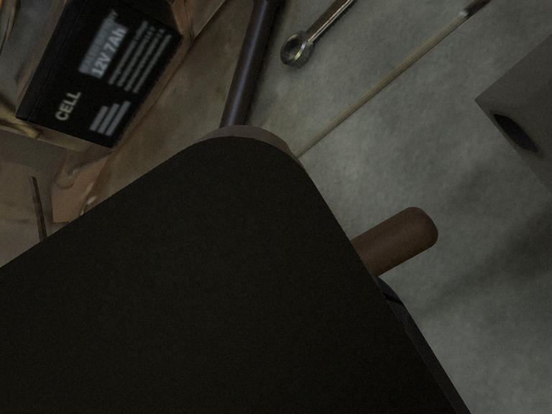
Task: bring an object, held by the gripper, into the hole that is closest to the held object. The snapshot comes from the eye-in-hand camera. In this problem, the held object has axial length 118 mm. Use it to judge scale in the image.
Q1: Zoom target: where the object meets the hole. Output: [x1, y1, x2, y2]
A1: [282, 70, 552, 340]
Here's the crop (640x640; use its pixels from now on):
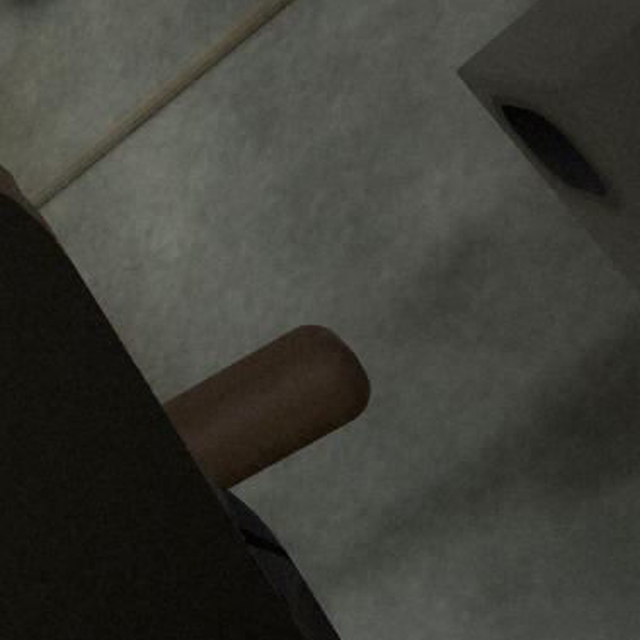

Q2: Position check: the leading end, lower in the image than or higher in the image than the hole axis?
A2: lower

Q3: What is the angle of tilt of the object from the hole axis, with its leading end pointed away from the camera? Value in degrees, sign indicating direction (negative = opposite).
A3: 5

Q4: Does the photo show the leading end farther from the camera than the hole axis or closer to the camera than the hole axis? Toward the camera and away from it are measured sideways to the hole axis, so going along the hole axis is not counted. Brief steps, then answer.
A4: Leading end at [353, 355], hole at [552, 149]
Gap along the axis ≈ 29.4 mm
Pushed straight in, it lands at [575, 178]
Its miss has a component of 3.8 px farther from the camera
Scale that way ≈ 2.1 px/mm
Offset = 3.8 / 2.1 = 1.8 mm
Final answer: farther

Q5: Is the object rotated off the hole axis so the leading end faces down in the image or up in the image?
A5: down

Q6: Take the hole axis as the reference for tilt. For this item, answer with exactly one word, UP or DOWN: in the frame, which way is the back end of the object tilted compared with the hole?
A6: UP
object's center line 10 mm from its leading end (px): [274, 400]
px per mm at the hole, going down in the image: 9.7
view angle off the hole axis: 78 degrees
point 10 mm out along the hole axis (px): [474, 213]
